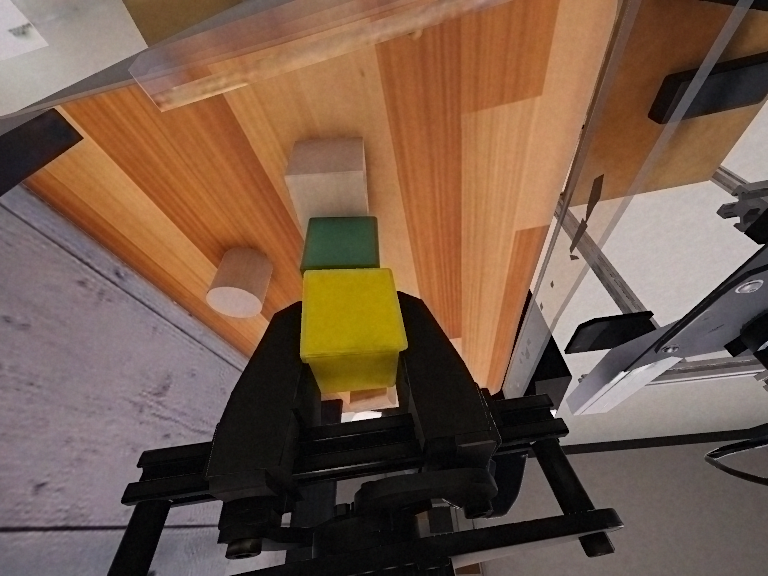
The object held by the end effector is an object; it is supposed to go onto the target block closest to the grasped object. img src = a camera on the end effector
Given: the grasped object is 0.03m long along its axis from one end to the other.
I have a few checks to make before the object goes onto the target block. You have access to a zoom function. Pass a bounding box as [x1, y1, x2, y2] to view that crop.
[240, 200, 420, 380]
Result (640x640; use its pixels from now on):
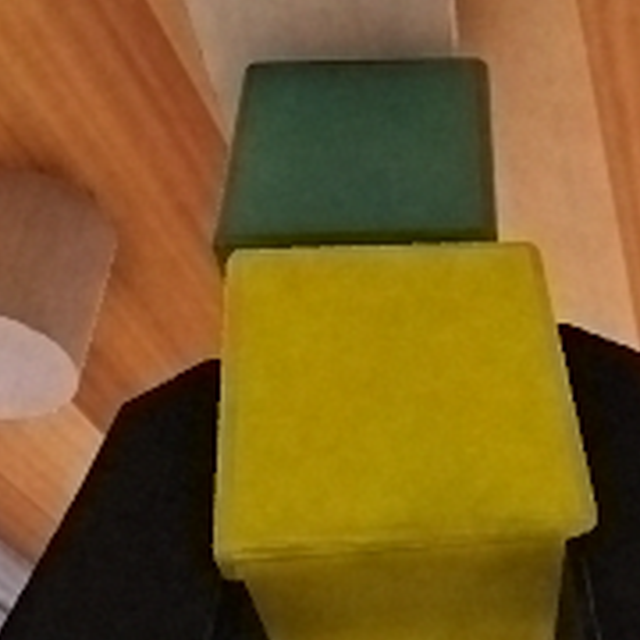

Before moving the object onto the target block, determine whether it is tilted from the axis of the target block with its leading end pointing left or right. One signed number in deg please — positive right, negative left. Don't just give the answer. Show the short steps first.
Leading end at (386, 334)
30 mm back along its center line: (408, 615)
If it were straight, that would be at (374, 617)
The difference has a component of 33.4 px right
At about 12.11 px/mm, that's 33.4 / 12.11 = 2.8 mm
Its rear end leans asin(2.8 / 30) = 5° that way, so its leading end points left
Answer: -5

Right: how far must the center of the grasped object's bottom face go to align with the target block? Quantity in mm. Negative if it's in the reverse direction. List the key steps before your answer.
Leading end at (386, 334), target block at (368, 335)
Gap along the axis ≈ 3.2 mm
Pushed straight on, it lands at (387, 310)
Its miss has a component of 17.8 px right
Scale that way ≈ 9.58 px/mm
Offset = 17.8 / 9.58 = 1.9 mm
Answer: -1.9

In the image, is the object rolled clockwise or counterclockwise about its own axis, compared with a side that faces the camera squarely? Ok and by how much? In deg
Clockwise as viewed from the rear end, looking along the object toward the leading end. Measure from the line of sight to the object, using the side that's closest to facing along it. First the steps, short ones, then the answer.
Across its leading end, its midline runs from (240, 341) to (524, 328)
Square to the camera, that would run from (241, 346) to (525, 323)
So it's rolled about 3° clockwise
Answer: clockwise, 3 deg

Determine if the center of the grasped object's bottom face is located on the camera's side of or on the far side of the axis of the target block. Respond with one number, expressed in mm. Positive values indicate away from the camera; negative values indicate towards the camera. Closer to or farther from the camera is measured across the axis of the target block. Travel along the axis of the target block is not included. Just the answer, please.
-4.3

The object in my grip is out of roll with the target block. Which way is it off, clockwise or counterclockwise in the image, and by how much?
Clockwise, by 5°.

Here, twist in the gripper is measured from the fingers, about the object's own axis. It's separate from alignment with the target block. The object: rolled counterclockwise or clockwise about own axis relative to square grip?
clockwise

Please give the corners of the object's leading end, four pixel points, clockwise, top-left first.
(225, 243), (541, 234), (510, 405), (253, 419)

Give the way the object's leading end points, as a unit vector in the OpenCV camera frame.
[-0.14, -0.76, 0.63]

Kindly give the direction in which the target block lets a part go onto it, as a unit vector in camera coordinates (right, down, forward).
[-0.05, -0.77, 0.64]

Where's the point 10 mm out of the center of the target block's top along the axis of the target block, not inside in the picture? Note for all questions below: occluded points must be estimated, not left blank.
(363, 413)
